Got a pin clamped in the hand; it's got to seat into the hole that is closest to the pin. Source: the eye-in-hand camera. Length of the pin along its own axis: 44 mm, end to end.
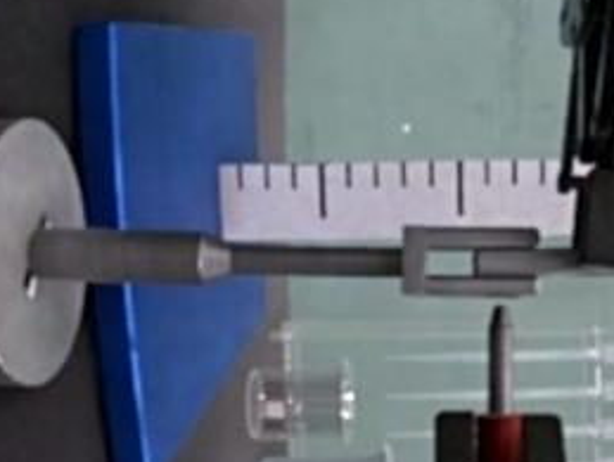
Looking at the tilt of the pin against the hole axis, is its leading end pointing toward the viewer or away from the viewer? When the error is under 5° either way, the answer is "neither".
neither

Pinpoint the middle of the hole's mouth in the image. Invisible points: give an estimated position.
(501, 296)

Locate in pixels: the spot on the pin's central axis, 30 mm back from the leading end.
(499, 455)

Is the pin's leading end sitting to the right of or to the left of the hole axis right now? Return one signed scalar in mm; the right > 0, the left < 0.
0

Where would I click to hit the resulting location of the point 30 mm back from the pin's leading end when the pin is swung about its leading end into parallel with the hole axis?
(499, 455)

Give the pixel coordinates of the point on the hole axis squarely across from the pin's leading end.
(501, 303)

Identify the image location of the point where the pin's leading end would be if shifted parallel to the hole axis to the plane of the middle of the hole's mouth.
(500, 297)

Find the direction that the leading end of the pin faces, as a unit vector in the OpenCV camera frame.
[0.01, -0.98, 0.19]
